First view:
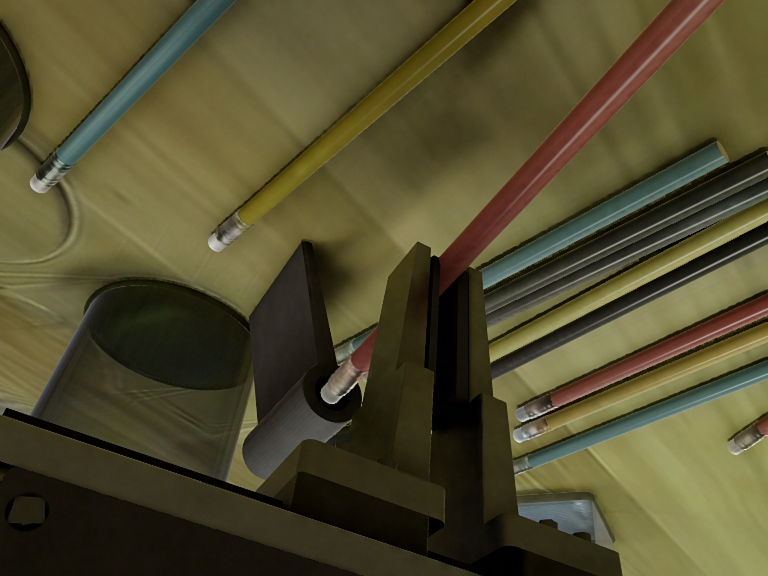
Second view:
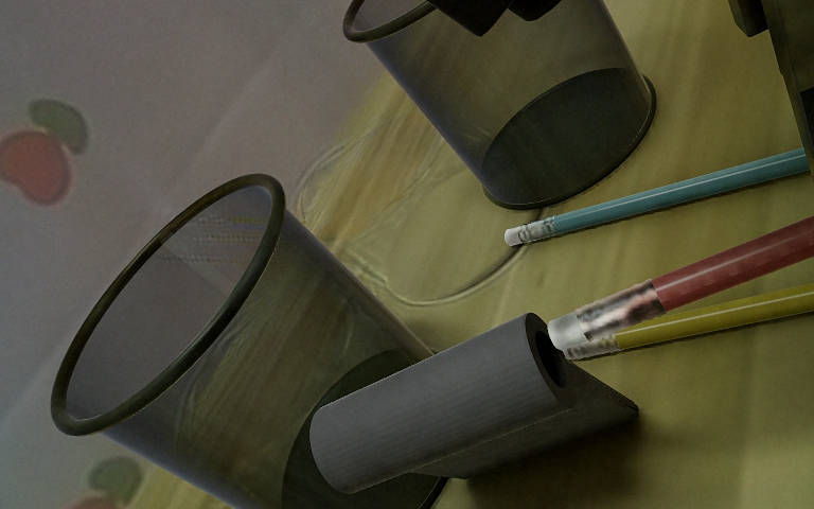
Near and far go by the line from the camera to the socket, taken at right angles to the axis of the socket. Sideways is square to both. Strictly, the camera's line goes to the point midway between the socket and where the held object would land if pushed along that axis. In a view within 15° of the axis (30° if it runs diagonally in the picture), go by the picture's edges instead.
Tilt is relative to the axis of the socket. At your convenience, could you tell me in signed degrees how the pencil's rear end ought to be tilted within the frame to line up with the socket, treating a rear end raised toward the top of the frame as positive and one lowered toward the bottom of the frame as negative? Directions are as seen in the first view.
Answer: -2°
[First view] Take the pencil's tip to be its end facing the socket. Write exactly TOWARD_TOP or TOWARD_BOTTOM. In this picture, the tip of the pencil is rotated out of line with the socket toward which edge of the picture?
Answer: TOWARD_BOTTOM
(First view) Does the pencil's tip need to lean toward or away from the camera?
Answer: It needs to lean away from the camera.
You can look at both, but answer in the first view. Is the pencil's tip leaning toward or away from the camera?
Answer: It's leaning toward the camera.
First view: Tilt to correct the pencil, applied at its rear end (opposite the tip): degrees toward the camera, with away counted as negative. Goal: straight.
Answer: 3°
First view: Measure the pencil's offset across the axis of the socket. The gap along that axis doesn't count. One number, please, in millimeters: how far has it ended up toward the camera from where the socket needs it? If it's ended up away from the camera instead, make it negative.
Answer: +4 mm
